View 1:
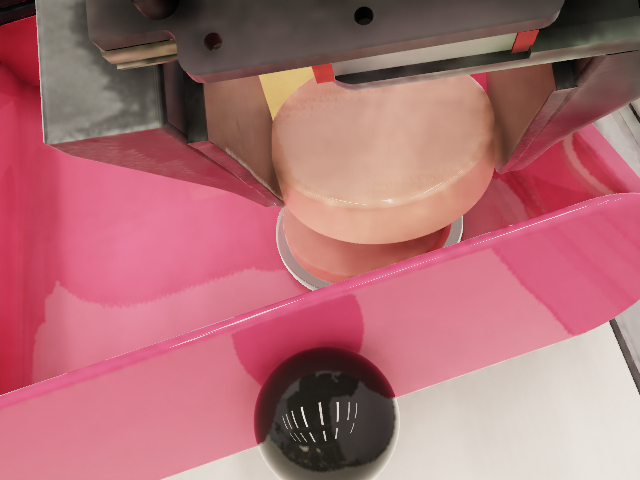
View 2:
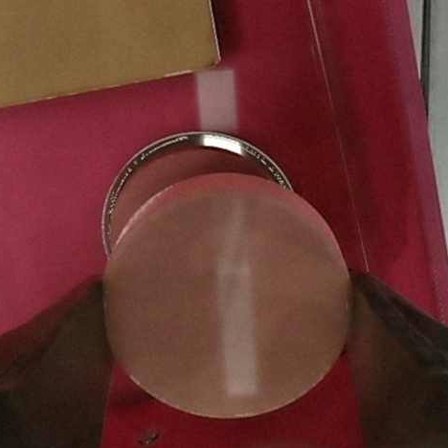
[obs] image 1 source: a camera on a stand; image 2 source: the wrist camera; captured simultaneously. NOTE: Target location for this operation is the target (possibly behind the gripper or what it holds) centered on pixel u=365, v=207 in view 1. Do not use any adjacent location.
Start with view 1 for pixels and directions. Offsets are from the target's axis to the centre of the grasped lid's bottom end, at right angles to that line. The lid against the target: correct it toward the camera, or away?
away

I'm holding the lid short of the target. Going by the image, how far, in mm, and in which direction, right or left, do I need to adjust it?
6.9 mm, left

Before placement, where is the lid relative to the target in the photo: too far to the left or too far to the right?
It's too far to the right.
